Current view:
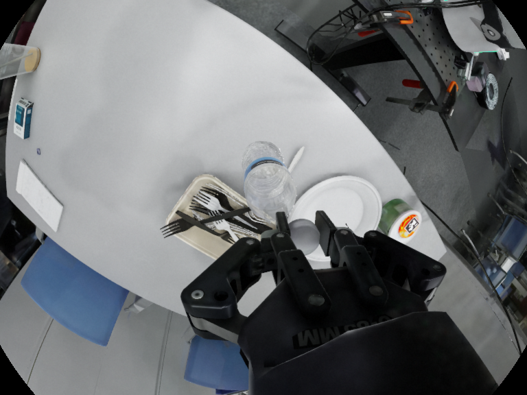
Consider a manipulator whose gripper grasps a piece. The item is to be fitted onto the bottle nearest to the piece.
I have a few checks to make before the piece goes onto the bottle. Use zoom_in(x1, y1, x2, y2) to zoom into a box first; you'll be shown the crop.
zoom_in(240, 150, 340, 250)
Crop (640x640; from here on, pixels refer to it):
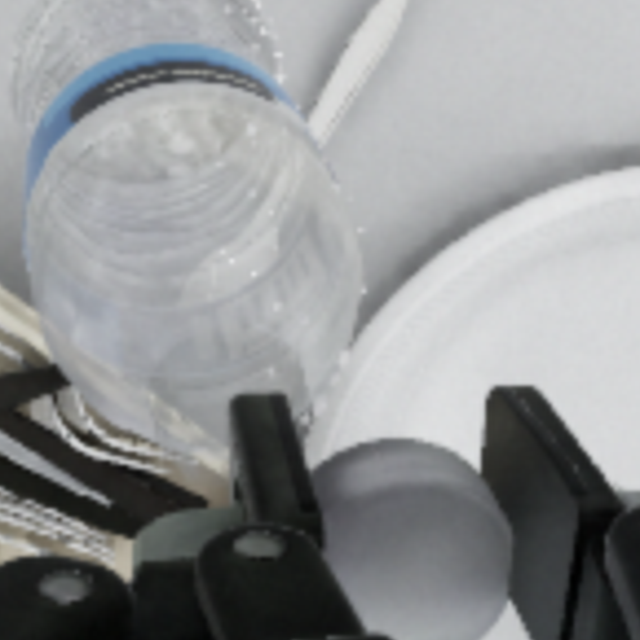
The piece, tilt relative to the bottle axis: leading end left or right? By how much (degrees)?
0°
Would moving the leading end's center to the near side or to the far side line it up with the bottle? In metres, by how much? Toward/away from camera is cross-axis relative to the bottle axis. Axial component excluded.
0.0006 m to the far side
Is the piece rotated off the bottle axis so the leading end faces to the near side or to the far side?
far side
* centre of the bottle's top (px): (234, 425)
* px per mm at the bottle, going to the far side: 5.5
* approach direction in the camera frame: [-0.09, -0.46, 0.88]
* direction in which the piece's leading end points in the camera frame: [-0.05, -0.36, 0.93]
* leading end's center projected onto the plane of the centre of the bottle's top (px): (328, 391)
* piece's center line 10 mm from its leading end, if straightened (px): (402, 584)
